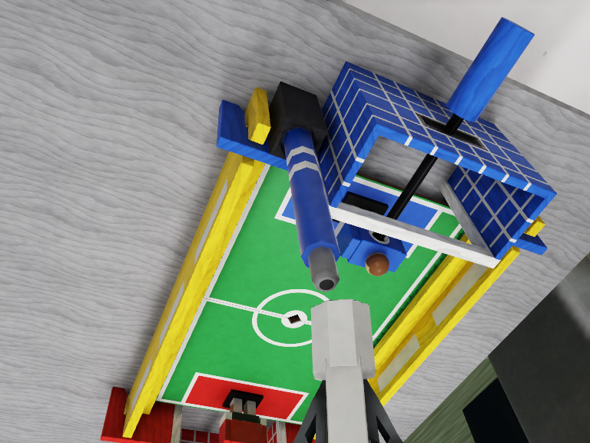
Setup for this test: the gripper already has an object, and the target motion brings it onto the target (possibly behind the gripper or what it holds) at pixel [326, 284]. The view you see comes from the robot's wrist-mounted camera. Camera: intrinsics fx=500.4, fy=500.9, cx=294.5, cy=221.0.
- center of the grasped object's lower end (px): (340, 310)
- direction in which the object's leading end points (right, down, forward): [-0.01, -0.85, 0.52]
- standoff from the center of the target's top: 12.3 mm
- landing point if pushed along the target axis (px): (333, 279)

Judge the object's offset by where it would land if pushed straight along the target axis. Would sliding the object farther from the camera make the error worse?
No

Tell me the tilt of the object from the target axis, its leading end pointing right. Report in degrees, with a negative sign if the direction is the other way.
+8

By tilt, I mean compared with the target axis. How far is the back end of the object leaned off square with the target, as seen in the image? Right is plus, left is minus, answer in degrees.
-8°

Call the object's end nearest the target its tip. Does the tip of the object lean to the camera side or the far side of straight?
It leans to the camera side, by 20°.
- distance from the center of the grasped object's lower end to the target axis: 2.8 mm
